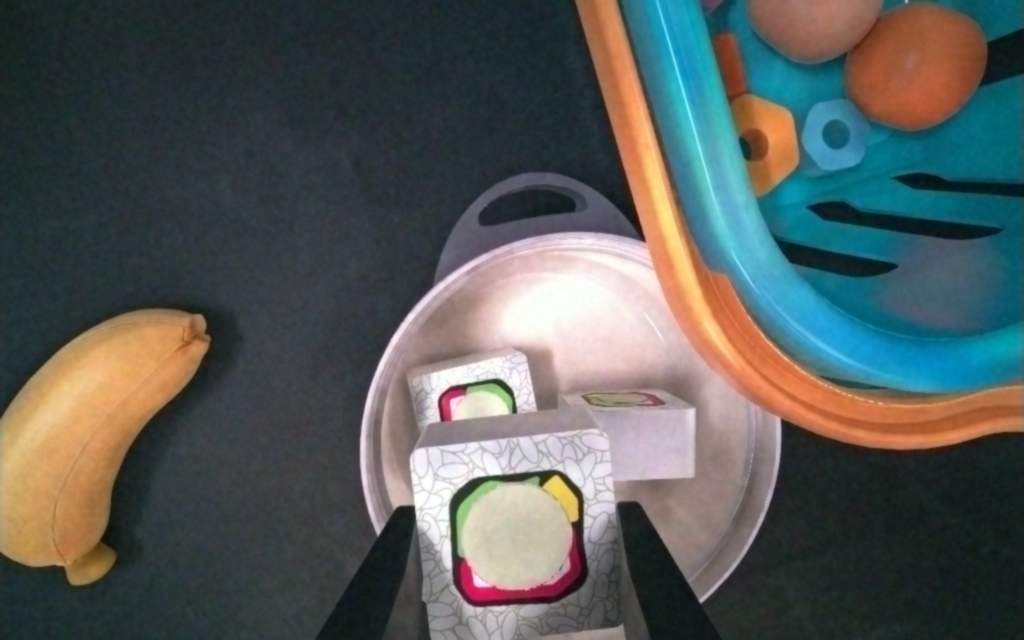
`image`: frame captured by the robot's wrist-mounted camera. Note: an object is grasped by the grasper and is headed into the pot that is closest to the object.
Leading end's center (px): (516, 499)
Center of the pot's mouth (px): (579, 448)
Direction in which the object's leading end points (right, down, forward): [-0.02, -0.07, 1.00]
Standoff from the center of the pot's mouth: 34 mm
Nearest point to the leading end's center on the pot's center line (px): (615, 490)
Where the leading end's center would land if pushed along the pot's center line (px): (498, 455)
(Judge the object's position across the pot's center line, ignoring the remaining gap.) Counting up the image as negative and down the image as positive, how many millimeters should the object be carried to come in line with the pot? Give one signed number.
-1 mm
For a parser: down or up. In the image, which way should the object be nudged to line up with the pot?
up
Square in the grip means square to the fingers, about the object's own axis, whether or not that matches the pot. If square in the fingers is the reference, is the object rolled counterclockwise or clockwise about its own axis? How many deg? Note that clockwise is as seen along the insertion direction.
4° counterclockwise
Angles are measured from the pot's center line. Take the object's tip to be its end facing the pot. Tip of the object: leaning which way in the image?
Right
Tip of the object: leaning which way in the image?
Right
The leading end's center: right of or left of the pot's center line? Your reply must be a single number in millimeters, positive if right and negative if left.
-22
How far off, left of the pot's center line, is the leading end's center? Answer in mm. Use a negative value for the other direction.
+22
